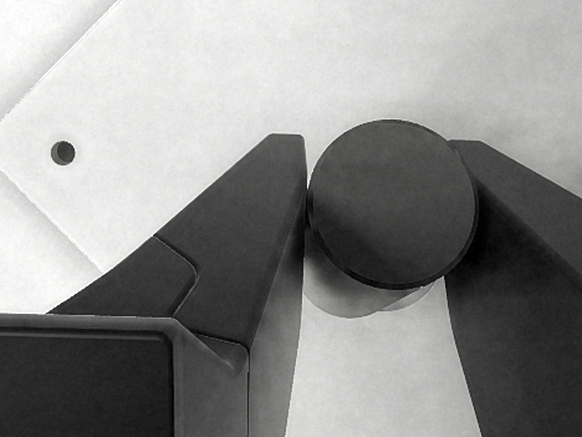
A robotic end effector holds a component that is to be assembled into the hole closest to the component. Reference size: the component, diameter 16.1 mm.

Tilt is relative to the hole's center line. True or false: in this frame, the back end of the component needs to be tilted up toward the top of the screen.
False

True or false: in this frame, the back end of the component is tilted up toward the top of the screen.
True

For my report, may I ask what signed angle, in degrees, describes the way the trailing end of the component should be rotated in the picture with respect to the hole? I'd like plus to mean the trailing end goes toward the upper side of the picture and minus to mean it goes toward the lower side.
-18°

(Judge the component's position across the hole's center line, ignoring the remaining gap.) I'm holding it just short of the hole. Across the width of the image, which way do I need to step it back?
To the right.

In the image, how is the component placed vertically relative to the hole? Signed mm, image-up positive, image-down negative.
+0.8 mm
